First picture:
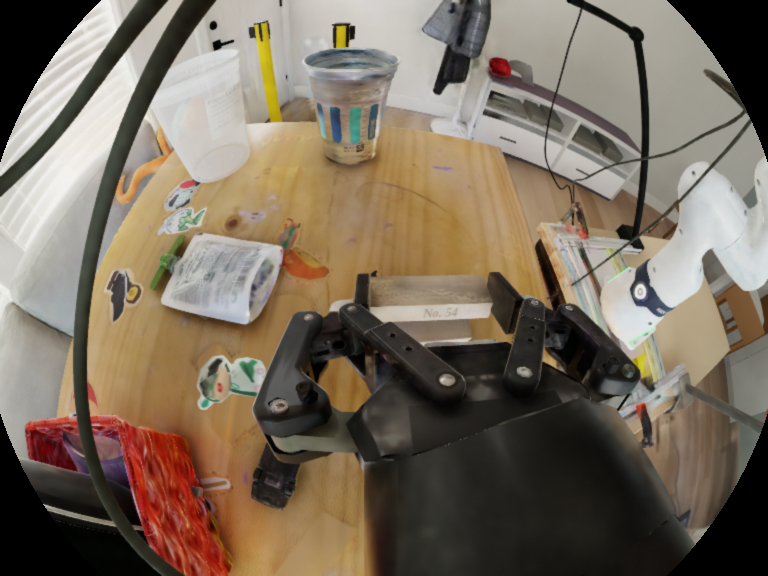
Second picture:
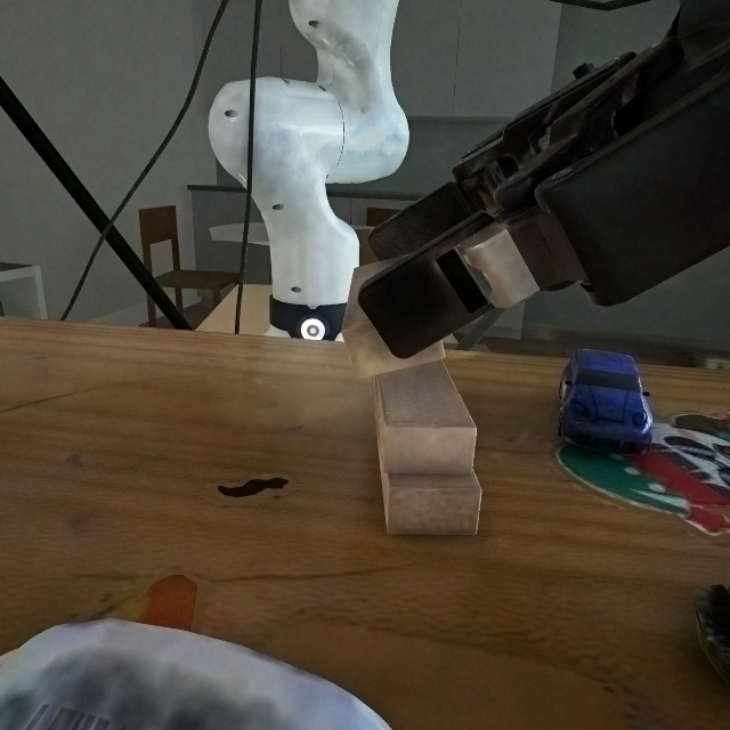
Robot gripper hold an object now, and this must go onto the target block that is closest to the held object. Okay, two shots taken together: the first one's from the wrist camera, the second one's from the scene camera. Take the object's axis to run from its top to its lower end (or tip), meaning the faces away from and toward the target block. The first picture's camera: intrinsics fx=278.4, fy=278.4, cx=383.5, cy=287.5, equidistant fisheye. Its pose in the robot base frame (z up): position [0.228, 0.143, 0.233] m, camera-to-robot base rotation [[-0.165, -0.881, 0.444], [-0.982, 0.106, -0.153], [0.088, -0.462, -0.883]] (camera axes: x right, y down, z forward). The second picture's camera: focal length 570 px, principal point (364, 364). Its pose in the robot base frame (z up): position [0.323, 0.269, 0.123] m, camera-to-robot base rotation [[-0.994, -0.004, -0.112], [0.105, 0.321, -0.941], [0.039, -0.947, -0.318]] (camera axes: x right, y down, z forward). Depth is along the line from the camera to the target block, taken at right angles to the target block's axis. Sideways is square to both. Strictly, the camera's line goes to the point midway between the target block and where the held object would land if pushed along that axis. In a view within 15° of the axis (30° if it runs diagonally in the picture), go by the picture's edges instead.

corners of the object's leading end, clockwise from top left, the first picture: (367, 292), (478, 290), (488, 318), (367, 322)
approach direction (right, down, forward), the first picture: [-0.09, 0.46, 0.88]
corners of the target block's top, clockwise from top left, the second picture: (372, 344), (436, 346), (479, 428), (384, 426)
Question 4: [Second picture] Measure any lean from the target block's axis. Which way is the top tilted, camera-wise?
Toward the camera.
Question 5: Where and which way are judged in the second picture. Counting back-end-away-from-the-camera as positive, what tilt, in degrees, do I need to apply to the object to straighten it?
5 degrees
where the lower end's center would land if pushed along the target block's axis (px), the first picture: (422, 315)
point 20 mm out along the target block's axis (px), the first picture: (424, 314)
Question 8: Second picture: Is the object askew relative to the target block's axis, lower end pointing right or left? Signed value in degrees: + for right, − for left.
17
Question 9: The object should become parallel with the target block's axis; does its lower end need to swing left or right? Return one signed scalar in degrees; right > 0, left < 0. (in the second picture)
-17
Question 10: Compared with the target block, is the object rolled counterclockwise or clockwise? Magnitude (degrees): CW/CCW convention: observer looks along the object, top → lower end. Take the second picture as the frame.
clockwise, 4°
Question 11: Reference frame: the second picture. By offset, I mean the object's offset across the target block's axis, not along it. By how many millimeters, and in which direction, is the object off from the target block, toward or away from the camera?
3 mm away from the camera
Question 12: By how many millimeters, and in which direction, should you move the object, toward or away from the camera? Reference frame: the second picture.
3 mm toward the camera
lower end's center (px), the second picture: (396, 325)
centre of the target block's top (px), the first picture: (418, 325)
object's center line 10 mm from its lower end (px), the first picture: (429, 294)
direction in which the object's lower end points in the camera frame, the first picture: [-0.02, 0.70, 0.71]
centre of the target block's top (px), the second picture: (415, 378)
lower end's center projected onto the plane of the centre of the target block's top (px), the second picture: (393, 374)
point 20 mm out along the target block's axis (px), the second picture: (420, 319)
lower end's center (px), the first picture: (427, 305)
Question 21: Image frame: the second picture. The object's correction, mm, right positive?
7 mm
